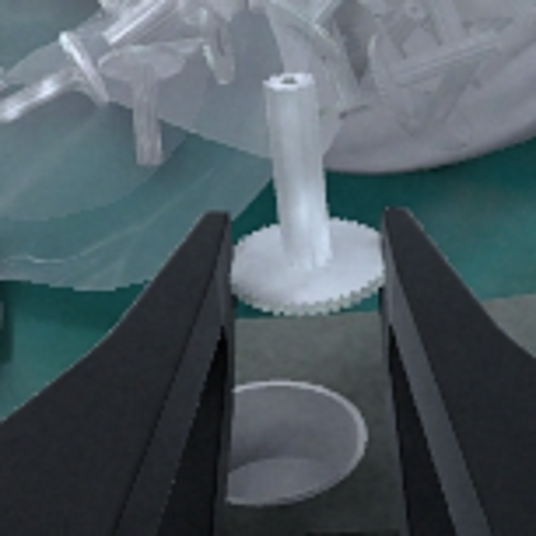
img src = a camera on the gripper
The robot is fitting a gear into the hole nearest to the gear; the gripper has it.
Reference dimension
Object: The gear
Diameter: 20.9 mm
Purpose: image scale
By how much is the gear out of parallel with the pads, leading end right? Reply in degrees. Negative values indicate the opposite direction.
+4
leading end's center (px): [309, 276]
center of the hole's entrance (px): [268, 438]
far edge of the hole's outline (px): [264, 386]
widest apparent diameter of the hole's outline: 179 px
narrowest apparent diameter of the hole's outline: 113 px
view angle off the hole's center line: 47 degrees
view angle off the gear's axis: 56 degrees
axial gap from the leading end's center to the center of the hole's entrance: 28.2 mm
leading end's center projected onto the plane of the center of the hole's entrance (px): [327, 433]
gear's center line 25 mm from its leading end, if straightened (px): [290, 98]
